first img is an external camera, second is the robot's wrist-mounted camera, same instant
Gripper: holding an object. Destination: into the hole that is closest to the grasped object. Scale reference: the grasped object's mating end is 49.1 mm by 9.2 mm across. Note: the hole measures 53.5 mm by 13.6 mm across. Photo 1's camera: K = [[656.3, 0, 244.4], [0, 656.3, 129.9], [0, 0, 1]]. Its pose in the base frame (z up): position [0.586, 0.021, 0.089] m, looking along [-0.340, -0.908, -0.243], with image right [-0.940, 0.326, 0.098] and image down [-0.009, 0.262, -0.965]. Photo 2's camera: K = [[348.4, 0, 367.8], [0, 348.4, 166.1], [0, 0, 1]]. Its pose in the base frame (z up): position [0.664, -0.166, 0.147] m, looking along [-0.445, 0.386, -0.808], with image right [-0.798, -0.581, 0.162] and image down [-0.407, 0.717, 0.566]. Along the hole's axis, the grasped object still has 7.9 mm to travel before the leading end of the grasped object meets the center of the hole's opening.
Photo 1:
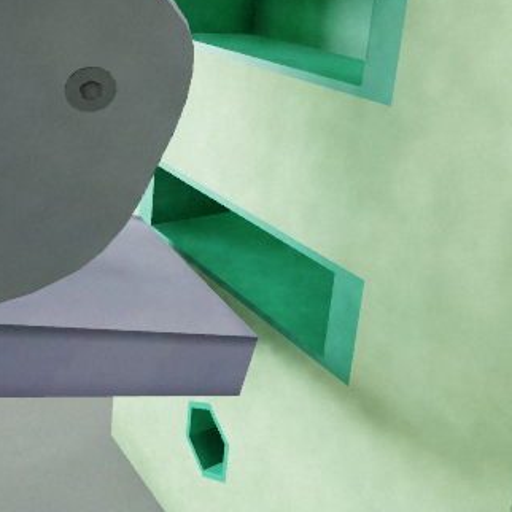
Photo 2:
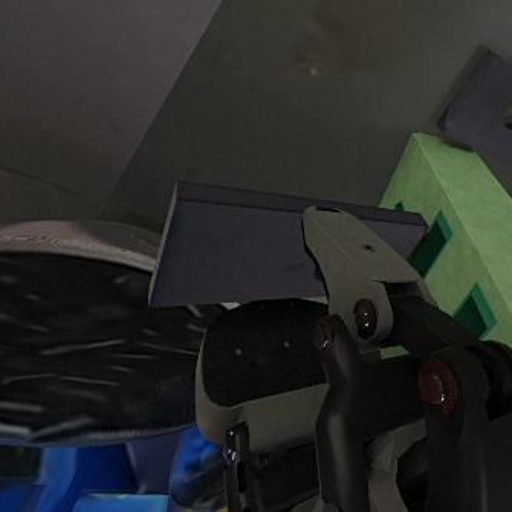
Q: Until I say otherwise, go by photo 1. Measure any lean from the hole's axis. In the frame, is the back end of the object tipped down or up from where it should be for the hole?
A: up

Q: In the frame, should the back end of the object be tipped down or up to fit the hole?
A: down

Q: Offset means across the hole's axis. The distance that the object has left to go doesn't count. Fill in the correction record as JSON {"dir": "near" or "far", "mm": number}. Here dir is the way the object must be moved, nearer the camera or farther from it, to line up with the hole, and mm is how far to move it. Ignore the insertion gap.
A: {"dir": "near", "mm": 4.3}

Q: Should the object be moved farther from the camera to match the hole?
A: No

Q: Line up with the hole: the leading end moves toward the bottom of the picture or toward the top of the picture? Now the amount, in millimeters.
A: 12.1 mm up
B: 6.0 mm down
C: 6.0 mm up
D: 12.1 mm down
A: C

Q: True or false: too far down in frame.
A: True

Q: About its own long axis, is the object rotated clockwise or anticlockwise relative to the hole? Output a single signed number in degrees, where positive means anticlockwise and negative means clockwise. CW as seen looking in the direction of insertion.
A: 0.1
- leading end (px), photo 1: (180, 290)
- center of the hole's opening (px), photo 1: (225, 244)
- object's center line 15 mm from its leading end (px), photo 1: (98, 283)
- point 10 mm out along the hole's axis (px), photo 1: (175, 254)
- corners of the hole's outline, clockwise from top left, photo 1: (154, 163), (335, 272), (323, 357), (150, 225)
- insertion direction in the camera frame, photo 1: [0.81, -0.07, 0.59]
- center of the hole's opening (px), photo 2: (417, 269)
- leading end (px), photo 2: (399, 254)
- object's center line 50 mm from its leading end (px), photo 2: (307, 254)
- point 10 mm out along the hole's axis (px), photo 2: (399, 267)
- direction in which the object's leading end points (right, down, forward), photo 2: [0.82, 0.14, 0.56]
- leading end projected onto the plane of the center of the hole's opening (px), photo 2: (414, 256)
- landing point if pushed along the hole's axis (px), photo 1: (219, 280)

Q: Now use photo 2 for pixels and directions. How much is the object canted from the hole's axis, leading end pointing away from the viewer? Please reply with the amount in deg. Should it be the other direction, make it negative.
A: 14.8

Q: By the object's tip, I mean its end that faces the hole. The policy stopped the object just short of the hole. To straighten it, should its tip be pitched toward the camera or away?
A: Its tip should be pitched toward the camera.
